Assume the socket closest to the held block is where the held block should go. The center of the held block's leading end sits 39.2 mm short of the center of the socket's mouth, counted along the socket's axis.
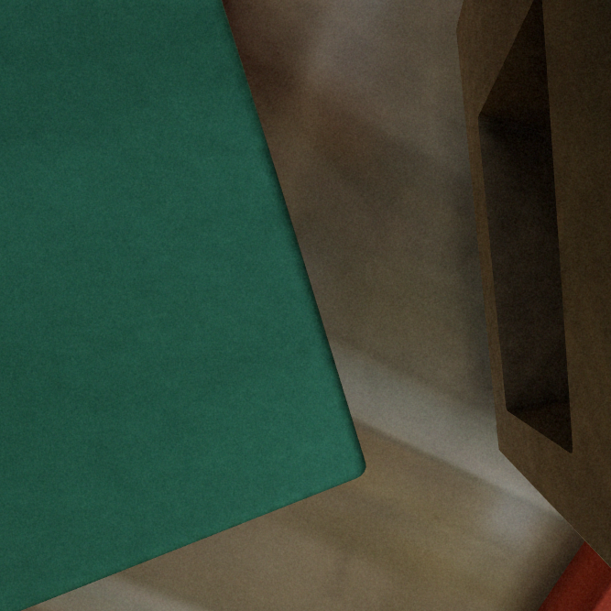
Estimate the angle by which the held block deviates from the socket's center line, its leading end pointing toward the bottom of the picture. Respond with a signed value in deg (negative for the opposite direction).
-5
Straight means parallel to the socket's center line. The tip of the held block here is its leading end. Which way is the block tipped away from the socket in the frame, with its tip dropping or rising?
rising
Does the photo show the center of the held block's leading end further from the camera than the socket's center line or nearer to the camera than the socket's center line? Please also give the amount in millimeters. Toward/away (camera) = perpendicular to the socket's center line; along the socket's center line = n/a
1.1 mm nearer
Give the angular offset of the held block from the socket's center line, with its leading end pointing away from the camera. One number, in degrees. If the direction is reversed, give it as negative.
11
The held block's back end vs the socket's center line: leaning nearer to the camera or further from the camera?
nearer
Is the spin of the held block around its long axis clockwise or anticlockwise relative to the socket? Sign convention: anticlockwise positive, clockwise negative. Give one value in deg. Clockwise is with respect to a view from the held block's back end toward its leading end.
3
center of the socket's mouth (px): [518, 260]
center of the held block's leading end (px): [287, 230]
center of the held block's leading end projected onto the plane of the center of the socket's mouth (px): [519, 239]
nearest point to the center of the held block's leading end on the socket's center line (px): [294, 257]
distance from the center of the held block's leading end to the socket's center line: 4.4 mm
